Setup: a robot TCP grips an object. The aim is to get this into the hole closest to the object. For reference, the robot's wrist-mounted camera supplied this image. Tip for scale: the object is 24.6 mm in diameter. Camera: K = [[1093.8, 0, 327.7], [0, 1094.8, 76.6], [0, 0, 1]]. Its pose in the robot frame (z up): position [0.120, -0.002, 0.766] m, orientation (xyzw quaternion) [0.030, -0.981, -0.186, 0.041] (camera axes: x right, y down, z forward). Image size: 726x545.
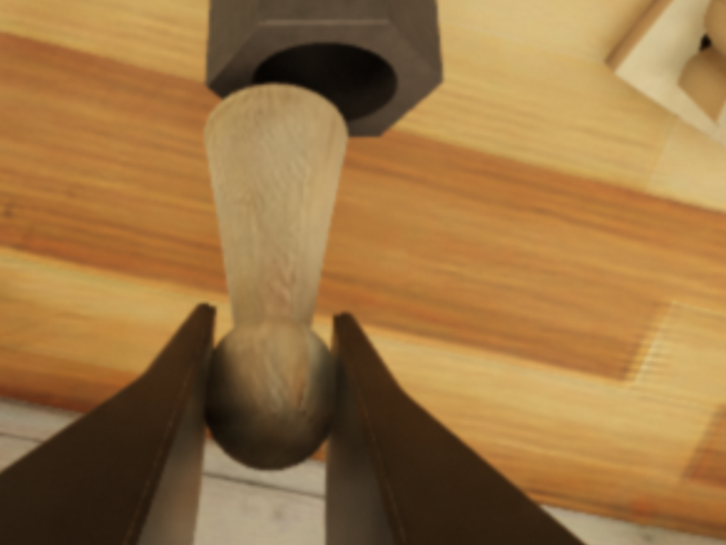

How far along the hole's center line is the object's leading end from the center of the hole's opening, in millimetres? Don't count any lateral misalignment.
6.4 mm

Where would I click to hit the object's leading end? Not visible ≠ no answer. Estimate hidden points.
[276, 134]

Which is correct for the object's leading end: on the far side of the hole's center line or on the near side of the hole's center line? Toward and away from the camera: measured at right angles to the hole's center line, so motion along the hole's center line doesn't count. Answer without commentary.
Far side

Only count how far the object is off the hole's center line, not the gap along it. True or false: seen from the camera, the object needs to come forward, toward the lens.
True

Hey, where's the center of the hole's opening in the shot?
[324, 85]

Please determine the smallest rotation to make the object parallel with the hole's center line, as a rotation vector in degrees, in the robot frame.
[-14, -1, 1]

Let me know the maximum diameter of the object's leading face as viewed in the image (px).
142 px

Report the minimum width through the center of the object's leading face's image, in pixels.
100 px

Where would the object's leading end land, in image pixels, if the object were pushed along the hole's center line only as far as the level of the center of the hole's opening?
[276, 102]

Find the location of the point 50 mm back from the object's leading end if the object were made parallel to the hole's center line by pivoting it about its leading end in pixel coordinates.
[271, 424]

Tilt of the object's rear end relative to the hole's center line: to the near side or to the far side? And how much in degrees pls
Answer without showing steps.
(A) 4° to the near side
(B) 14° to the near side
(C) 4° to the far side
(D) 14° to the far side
B

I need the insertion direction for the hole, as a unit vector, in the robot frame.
[0.00, -0.57, -0.82]

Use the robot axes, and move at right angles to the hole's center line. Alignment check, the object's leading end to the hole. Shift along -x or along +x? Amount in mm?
-x, 7.9 mm

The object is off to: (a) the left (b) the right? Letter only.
a

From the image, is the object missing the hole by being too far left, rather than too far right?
Yes

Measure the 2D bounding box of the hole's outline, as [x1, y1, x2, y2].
[251, 42, 397, 123]
